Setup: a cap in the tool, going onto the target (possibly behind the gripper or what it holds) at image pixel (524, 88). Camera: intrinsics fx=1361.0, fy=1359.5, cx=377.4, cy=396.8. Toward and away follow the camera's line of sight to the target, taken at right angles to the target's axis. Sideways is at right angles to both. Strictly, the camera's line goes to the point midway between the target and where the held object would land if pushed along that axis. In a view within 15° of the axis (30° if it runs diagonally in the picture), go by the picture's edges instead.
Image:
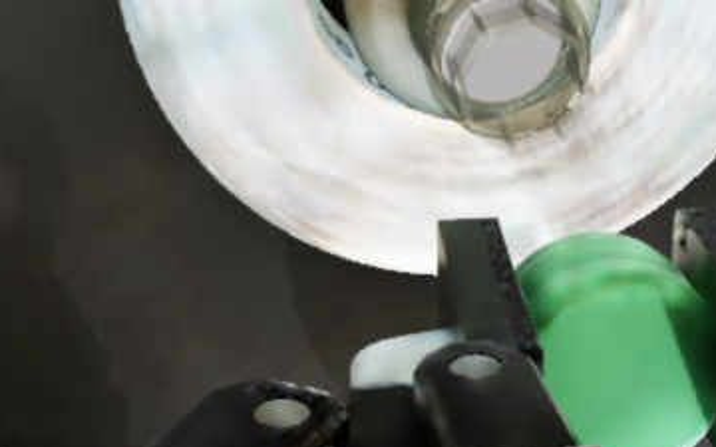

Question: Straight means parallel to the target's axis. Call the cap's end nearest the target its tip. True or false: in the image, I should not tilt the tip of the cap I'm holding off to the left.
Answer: True

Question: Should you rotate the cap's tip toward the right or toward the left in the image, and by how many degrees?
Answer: Toward the right, 3°

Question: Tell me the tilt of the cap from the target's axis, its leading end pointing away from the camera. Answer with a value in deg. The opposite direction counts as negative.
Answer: 6

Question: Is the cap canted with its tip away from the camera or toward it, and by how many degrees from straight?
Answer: Tip away from the camera, 6°

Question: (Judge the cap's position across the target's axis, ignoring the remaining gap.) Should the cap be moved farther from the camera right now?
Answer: No
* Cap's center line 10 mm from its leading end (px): (605, 355)
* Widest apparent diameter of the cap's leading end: 205 px
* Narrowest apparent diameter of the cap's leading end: 187 px
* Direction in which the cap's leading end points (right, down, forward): [-0.05, -0.36, 0.93]
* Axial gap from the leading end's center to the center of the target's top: 38.6 mm
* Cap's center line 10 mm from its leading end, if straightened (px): (604, 364)
